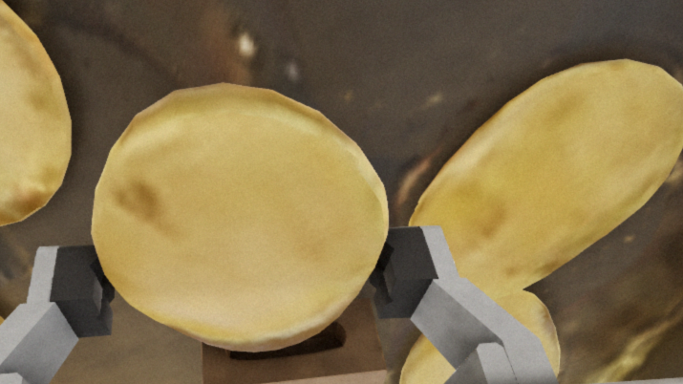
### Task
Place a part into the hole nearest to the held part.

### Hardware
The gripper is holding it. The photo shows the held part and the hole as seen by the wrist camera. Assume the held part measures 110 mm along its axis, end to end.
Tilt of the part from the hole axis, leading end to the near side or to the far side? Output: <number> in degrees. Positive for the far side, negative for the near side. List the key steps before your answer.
If it were straight, the part would be seen about 27° from end-on
It's seen about 21° from end-on
Its tail end leans 27 - 21 = 6° to the near side, so its leading end points to the far side
Answer: 6
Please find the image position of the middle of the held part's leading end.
[264, 343]
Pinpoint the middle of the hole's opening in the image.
[284, 341]
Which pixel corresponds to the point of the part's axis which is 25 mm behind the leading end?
[258, 314]
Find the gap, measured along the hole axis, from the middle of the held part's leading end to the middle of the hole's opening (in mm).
1.3
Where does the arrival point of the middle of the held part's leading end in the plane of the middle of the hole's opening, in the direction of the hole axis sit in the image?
[265, 345]
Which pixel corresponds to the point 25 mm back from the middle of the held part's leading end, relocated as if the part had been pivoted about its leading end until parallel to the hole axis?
[257, 307]
